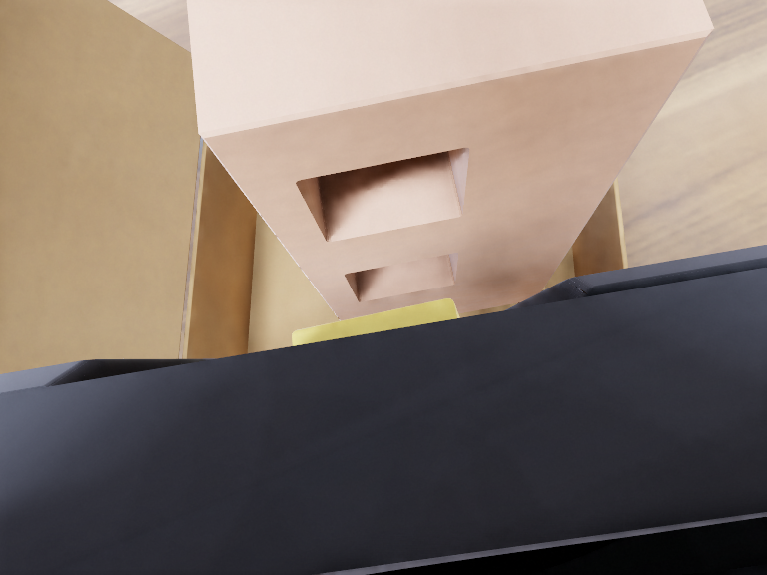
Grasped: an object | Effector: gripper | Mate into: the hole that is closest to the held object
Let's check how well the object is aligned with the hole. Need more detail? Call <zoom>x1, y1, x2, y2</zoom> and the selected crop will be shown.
<zoom>150, 50, 520, 420</zoom>
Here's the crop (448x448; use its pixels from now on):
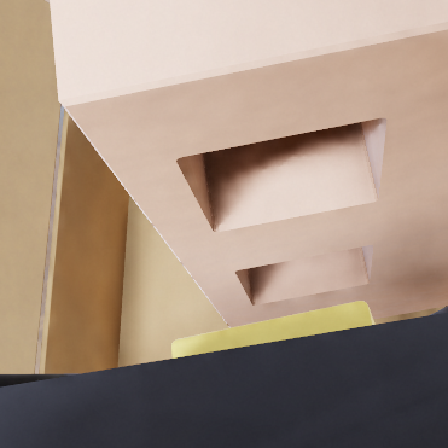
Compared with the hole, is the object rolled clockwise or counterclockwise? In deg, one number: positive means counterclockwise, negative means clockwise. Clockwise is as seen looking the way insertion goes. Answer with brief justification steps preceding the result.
Across its leading end, its midline runs from (201,362) to (376,326)
Matched to the hole, that would run from (198,359) to (377,329)
So it's rolled about 7° counterclockwise
Answer: 7
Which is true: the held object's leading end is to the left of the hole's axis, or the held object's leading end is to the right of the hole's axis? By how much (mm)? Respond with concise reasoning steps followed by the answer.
Leading end at (287,344), hole at (289,182)
Gap along the axis ≈ 28.2 mm
Pushed straight in, it lands at (260,187)
Its miss has a component of 29.4 px left
Scale that way ≈ 5.76 px/mm
Offset = 29.4 / 5.76 = 5.1 mm
Answer: Left, 5.1 mm
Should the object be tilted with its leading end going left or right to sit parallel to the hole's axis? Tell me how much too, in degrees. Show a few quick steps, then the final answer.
Leading end at (287,344)
10 mm back along its center line: (296,405)
If it were straight, that would be at (298,406)
The difference has a component of 1.4 px left
At about 6.34 px/mm, that's 1.4 / 6.34 = 0.2 mm
Its tail end leans asin(0.2 / 10) = 1° that way, so its leading end points right
Answer: Left, 1°
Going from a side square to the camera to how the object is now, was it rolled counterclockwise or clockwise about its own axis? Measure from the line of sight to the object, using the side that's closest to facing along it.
Counterclockwise
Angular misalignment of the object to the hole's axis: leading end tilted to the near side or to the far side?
Far side
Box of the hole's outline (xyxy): [174, 116, 387, 232]
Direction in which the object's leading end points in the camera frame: [-0.14, -0.92, 0.37]
